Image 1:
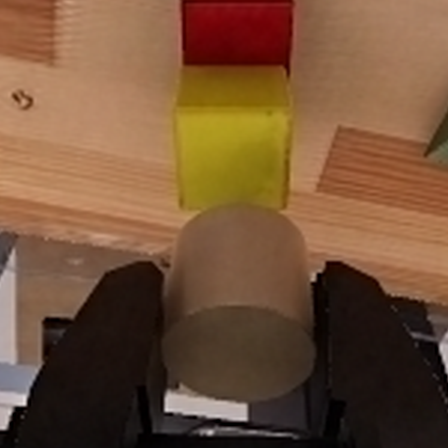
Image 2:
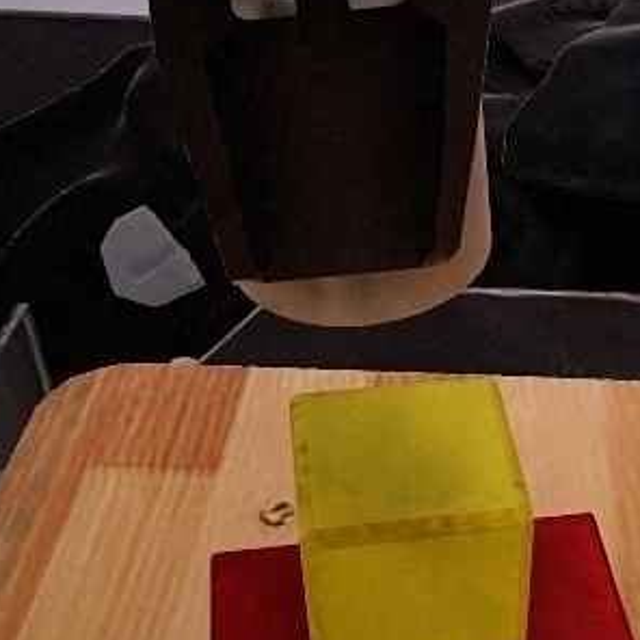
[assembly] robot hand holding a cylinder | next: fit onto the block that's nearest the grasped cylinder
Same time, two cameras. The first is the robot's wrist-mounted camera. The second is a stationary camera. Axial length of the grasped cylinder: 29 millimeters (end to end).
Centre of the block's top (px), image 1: [232, 165]
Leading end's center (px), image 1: [240, 255]
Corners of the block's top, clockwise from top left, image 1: [170, 111], [292, 110], [286, 213], [178, 213]
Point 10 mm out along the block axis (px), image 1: [231, 185]
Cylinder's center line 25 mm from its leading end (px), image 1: [238, 341]
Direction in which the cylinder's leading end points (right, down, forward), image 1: [0.03, -0.71, 0.71]
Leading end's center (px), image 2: [363, 252]
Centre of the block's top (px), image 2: [406, 447]
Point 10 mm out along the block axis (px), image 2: [403, 388]
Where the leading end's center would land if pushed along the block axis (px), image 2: [377, 461]
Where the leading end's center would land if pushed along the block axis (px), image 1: [240, 179]
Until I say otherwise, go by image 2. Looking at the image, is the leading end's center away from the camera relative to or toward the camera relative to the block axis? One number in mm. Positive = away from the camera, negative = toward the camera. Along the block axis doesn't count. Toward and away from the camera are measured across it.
-2.4
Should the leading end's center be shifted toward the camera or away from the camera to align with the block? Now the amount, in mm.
Away, 2.4 mm
